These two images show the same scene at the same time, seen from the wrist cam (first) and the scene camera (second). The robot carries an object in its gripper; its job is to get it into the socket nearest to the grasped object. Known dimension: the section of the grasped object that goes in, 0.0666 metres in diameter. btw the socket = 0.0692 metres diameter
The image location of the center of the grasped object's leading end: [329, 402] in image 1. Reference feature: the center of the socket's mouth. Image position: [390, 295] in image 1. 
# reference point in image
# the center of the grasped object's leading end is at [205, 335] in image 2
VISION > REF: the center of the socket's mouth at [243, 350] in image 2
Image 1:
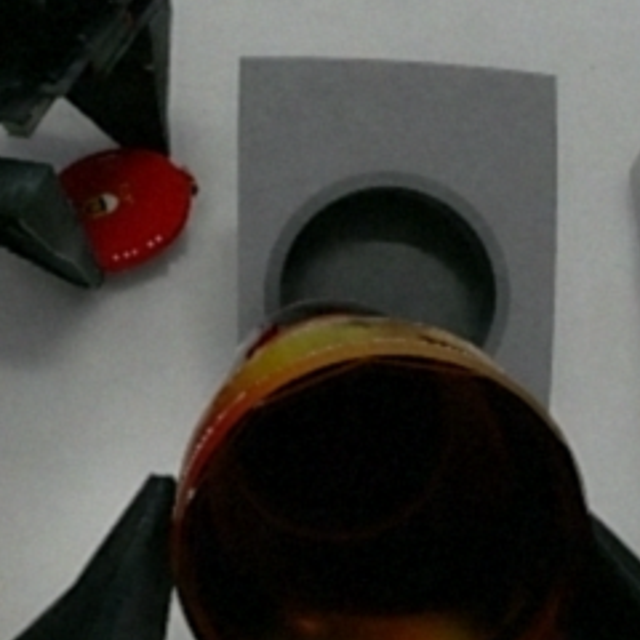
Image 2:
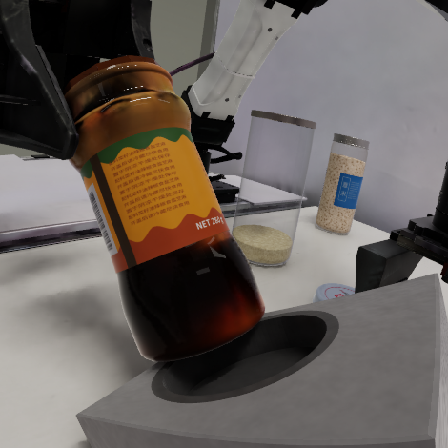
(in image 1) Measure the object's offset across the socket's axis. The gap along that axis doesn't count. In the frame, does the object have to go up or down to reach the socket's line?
It has to go up in the frame.

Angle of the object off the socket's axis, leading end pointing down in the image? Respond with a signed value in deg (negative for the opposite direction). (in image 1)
-1
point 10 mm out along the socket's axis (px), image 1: [395, 295]
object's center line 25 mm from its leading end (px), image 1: [334, 418]
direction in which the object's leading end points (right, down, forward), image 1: [-0.05, -0.27, 0.96]
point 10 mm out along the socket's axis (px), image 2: [235, 328]
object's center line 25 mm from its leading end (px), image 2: [187, 289]
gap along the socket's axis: 2 mm
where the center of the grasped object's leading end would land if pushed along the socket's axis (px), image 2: [206, 339]
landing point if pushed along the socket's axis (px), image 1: [328, 401]
